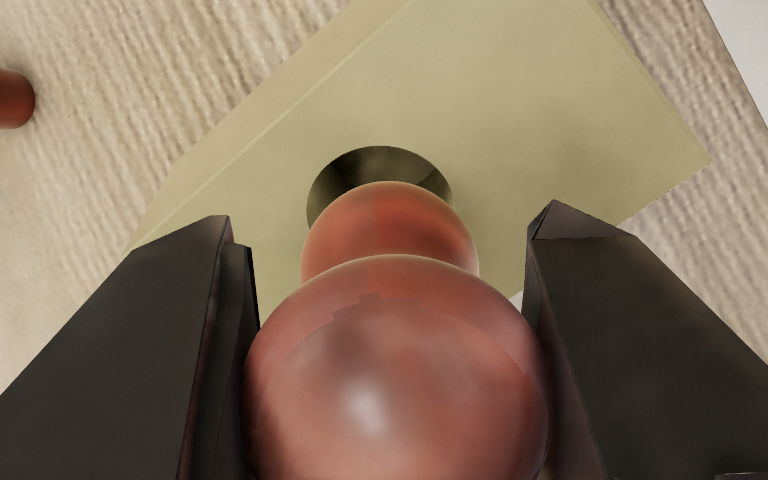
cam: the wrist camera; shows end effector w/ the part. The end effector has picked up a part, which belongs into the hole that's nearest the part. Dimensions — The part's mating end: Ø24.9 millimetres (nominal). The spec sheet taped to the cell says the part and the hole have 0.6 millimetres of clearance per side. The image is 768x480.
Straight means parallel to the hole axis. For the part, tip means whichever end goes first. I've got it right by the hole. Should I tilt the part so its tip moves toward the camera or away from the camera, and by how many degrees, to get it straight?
Tip toward the camera, 16.0°
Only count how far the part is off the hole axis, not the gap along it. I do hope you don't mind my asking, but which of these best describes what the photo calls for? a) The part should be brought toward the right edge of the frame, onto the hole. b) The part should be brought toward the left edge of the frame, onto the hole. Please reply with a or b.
b
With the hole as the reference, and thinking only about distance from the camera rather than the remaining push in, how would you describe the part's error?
Closer to the camera than the target
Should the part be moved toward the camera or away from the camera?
away from the camera
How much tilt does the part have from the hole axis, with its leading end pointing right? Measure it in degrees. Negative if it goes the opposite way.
-0.9
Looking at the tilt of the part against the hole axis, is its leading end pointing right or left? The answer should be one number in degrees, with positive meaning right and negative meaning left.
-0.9
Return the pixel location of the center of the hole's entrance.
[380, 214]
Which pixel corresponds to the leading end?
[388, 259]
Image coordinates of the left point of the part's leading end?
[307, 257]
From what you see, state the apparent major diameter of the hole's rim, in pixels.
149 px
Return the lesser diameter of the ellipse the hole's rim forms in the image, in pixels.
130 px
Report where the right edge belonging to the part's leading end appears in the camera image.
[469, 261]
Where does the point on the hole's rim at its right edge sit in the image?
[455, 216]
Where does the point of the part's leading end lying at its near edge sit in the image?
[390, 179]
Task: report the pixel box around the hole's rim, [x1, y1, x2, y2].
[306, 145, 454, 276]
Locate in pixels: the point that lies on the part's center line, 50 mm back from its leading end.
[396, 423]
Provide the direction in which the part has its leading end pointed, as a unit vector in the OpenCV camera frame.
[-0.01, -0.26, 0.97]
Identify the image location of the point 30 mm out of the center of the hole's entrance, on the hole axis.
[376, 315]
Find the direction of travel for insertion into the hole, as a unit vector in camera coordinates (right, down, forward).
[0.02, -0.51, 0.86]
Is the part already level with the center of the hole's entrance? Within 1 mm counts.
No
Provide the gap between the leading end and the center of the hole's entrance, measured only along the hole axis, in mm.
22.7 mm
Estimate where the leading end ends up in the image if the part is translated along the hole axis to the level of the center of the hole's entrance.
[389, 188]
